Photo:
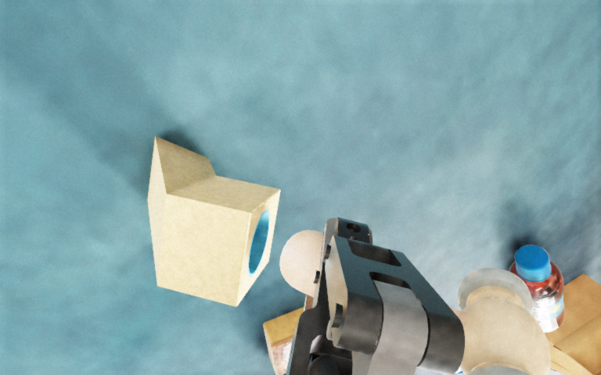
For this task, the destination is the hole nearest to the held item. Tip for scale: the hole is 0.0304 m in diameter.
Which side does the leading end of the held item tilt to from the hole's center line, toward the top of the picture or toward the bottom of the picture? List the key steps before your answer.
Leading end at (284,249)
50 mm back along its center line: (380,292)
If it were straight, that would be at (385,273)
The difference has a component of 19.6 px toward the bottom of the picture
At about 2.17 px/mm, that's 19.6 / 2.17 = 9.0 mm
Its back end leans asin(9.0 / 50) = 10° that way, so its leading end points toward the top of the picture
So: Up

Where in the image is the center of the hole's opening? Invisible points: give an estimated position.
(259,243)

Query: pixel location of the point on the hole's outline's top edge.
(267,213)

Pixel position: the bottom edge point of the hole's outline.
(251,274)

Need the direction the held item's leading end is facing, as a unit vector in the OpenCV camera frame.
[-0.91, -0.36, 0.22]

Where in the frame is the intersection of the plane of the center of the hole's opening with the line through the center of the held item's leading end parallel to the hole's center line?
(260,243)

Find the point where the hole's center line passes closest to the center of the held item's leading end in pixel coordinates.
(283,248)
